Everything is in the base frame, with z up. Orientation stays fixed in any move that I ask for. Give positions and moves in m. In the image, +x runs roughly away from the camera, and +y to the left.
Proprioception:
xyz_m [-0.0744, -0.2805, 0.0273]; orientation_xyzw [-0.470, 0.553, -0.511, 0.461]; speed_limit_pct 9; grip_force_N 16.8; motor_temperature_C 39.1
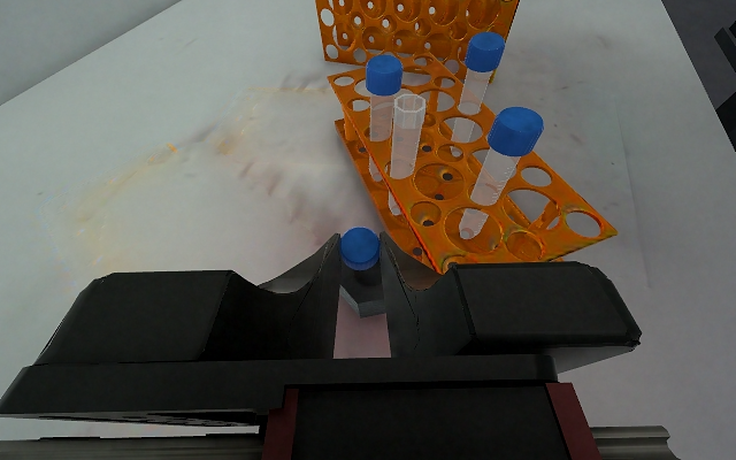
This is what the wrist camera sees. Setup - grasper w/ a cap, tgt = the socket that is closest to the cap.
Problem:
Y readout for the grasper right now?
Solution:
-0.2805 m
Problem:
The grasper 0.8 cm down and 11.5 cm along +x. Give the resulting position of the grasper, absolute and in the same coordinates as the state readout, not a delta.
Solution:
[0.0406, -0.2805, 0.0193]
